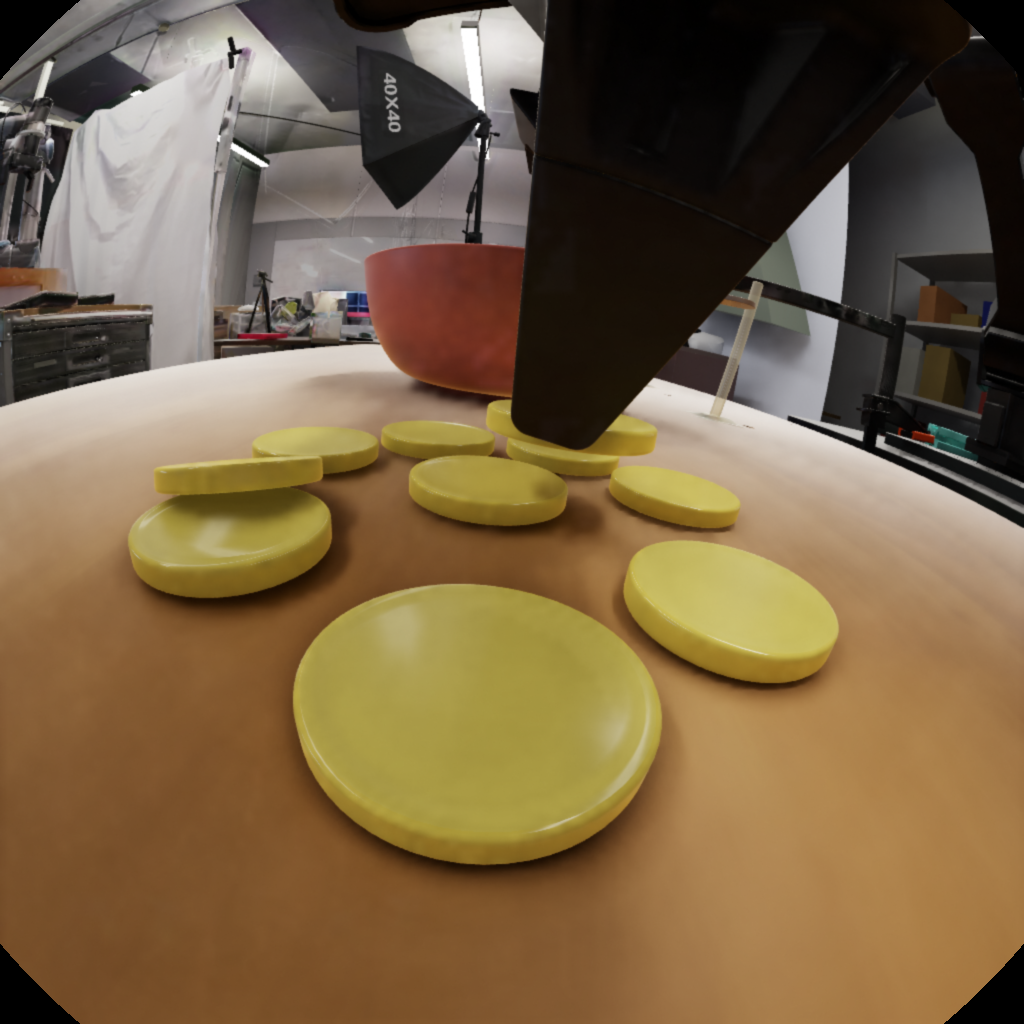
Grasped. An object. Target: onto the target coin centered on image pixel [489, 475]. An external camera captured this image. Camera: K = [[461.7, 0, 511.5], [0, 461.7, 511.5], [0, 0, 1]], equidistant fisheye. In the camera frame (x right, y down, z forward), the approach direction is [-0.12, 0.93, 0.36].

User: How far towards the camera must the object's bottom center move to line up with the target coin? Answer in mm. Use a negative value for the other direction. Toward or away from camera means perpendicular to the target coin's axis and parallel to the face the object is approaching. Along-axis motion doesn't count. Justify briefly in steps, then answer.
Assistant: Bottom at (570, 434), target coin at (489, 475)
Gap along the axis ≈ 9.7 mm
Pushed straight on, it lands at (561, 489)
Its miss has a component of 4.1 px towards the camera
Scale that way ≈ 1.67 px/mm
Offset = 4.1 / 1.67 = 2.5 mm
Answer: -2.5

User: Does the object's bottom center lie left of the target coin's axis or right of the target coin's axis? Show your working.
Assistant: Bottom at (570, 434), target coin at (489, 475)
Gap along the axis ≈ 9.7 mm
Pushed straight on, it lands at (561, 489)
Its miss has a component of 73.5 px right
Scale that way ≈ 5.7 px/mm
Offset = 73.5 / 5.7 = 12.9 mm
Answer: Right

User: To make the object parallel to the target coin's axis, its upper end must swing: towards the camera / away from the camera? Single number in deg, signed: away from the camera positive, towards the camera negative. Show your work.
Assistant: Bottom at (570, 434)
10 mm back along its center line: (578, 375)
If it were straight, that would be at (579, 375)
The difference has a component of 0.1 px away from the camera
At about 0.61 px/mm, that's 0.1 / 0.61 = 0.2 mm
Its upper end leans asin(0.2 / 10) = 1° that way, so its bottom points towards the camera
Answer: -1
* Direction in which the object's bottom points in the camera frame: [-0.12, 0.93, 0.34]
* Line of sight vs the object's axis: 80 degrees
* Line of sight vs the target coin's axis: 73 degrees
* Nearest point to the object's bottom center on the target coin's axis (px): (495, 422)
